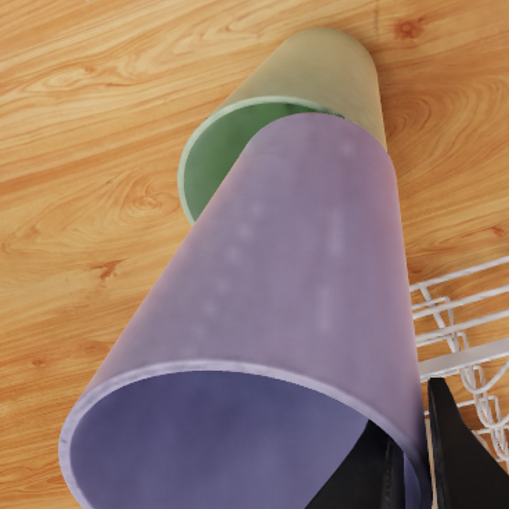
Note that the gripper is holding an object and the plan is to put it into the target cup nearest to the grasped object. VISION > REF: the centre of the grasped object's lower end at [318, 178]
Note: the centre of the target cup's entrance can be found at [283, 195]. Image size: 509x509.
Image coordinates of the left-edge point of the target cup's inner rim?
[184, 165]
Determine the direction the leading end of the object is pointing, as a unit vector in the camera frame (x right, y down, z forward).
[0.07, -0.53, 0.84]
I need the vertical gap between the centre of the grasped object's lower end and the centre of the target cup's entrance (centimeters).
0.79
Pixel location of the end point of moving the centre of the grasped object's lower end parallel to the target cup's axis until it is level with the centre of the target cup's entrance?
[320, 168]
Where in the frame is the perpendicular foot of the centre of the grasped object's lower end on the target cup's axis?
[280, 205]
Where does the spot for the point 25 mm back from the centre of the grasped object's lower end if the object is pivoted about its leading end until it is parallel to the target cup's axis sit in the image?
[308, 213]
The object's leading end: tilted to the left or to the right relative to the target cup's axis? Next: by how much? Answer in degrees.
1° left
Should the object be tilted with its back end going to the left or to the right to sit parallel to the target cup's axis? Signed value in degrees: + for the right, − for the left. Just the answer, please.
-1
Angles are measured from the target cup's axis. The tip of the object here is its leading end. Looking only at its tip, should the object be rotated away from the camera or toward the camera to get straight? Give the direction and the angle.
Away from the camera, 5°
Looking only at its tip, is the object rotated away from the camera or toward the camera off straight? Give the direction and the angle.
Toward the camera, 5°
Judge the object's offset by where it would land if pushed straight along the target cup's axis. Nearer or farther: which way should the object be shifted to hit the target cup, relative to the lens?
Farther
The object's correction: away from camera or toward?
Away from the camera.
